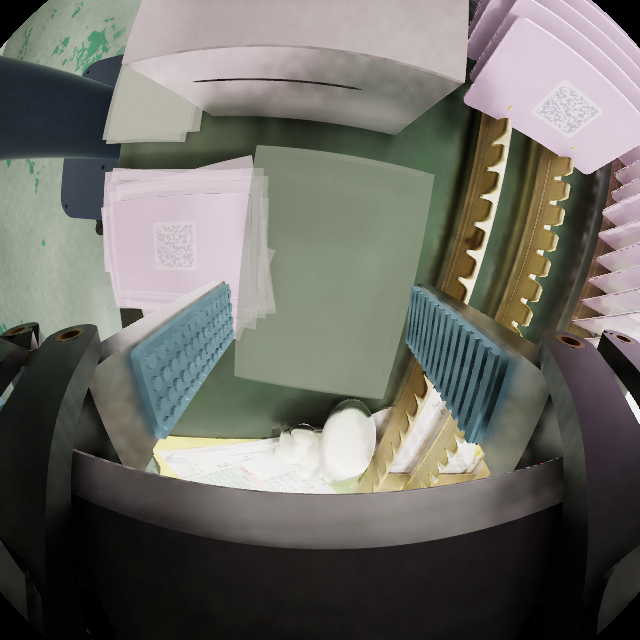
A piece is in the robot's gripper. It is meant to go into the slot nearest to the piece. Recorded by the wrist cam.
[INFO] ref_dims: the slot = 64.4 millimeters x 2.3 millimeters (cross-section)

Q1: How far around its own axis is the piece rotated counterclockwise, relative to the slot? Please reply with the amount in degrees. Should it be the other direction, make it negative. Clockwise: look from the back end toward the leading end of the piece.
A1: +2

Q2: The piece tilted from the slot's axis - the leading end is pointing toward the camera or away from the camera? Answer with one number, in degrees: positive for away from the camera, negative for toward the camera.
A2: +5

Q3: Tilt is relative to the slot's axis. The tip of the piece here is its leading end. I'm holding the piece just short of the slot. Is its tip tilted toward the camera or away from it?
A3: Away from the camera.

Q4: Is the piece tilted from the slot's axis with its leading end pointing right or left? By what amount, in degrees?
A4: Right, 1 degree
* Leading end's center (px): (346, 154)
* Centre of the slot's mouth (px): (272, 79)
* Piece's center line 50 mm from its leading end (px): (324, 292)
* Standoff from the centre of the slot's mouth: 0.0256 m
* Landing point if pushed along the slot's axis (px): (357, 89)
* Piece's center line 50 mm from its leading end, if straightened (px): (324, 289)
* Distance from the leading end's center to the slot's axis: 0.0299 m
